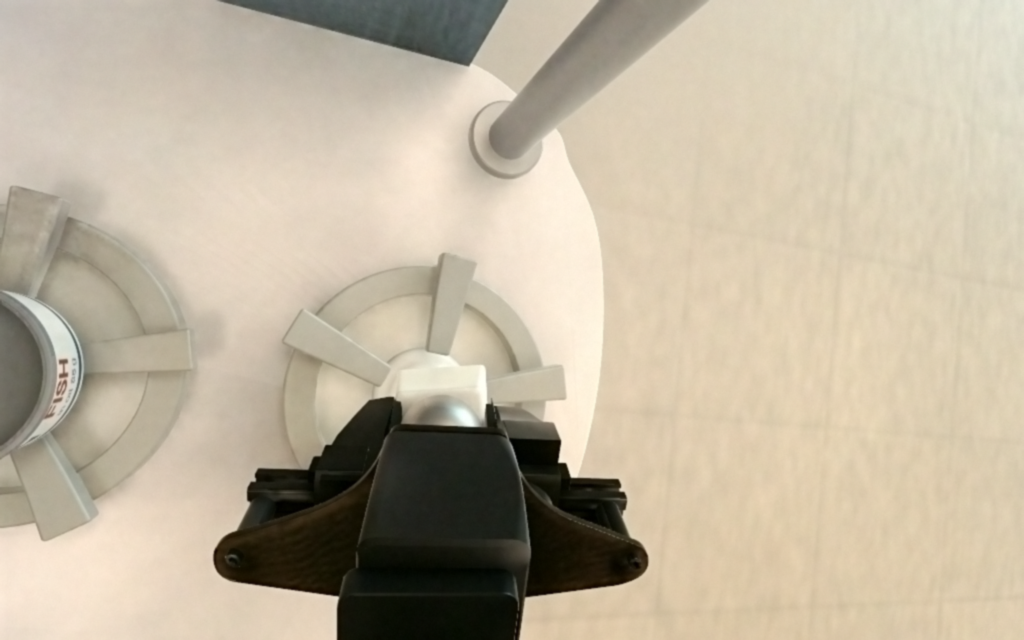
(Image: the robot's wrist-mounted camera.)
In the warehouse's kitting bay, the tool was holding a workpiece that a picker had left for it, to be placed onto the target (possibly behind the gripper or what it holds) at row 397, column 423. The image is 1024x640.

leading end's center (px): (443, 410)
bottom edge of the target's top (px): (423, 433)
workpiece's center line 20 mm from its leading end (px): (443, 417)
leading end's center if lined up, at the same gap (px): (443, 410)
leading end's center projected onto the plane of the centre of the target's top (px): (423, 397)

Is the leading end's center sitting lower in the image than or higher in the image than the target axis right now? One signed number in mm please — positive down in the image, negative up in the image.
0.1

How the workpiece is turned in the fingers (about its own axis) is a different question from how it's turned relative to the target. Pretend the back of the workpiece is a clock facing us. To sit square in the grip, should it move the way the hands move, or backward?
It should move the way the hands move, 6.7°.

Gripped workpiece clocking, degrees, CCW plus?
+6.7°
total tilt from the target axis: 12.4°
